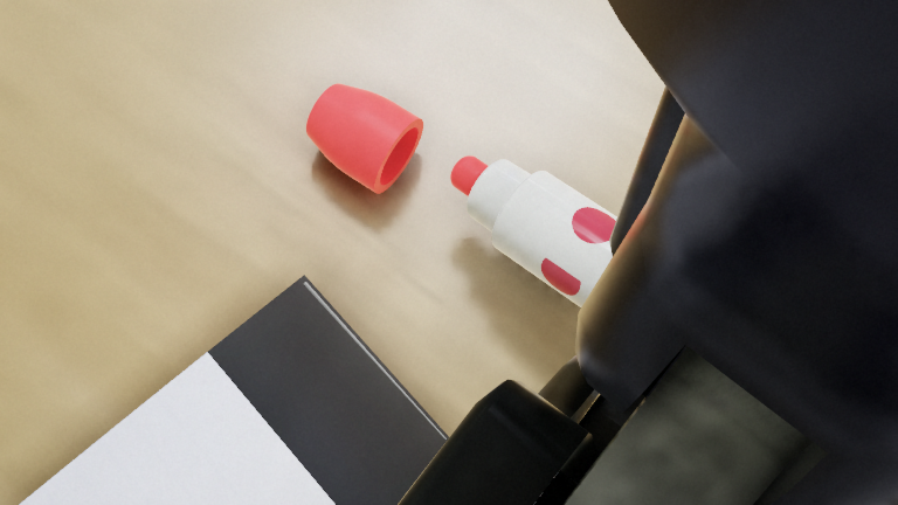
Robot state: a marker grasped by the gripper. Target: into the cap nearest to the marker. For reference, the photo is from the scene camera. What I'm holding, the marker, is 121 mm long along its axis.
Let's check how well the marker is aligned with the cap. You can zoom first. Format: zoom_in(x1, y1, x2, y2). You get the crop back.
zoom_in(360, 20, 660, 320)
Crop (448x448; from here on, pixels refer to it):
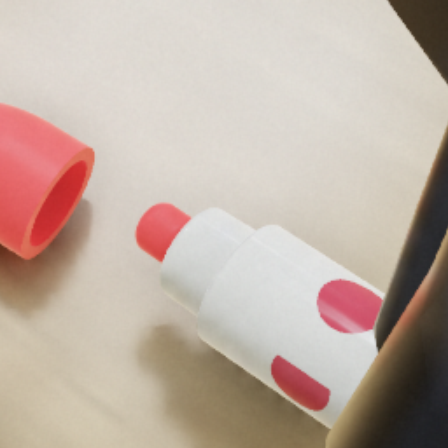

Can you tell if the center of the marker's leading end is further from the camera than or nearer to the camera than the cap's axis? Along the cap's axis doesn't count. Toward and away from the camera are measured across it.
Nearer

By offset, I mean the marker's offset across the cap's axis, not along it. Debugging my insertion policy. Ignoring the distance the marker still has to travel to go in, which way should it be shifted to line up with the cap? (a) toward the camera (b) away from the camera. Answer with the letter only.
b

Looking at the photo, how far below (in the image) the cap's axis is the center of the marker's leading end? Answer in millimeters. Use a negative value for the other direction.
-4.2

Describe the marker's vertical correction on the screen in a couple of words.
Move it down

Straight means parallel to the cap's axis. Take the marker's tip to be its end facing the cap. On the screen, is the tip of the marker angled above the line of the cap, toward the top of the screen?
Yes

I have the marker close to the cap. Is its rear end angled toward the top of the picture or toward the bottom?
Bottom

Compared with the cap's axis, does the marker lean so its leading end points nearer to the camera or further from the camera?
Further

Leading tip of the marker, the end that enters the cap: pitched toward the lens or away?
Away

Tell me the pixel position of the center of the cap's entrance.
(58, 203)

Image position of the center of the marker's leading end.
(146, 220)

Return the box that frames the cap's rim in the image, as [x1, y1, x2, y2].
[30, 160, 86, 246]

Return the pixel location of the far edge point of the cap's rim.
(69, 210)

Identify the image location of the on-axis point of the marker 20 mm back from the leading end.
(270, 303)

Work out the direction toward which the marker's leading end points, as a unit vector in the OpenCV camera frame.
[-0.75, -0.54, 0.37]

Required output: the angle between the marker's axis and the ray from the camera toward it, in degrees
66

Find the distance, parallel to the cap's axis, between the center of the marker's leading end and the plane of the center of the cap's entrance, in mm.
13.0 mm

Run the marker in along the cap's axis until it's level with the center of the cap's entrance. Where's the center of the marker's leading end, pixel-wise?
(62, 168)
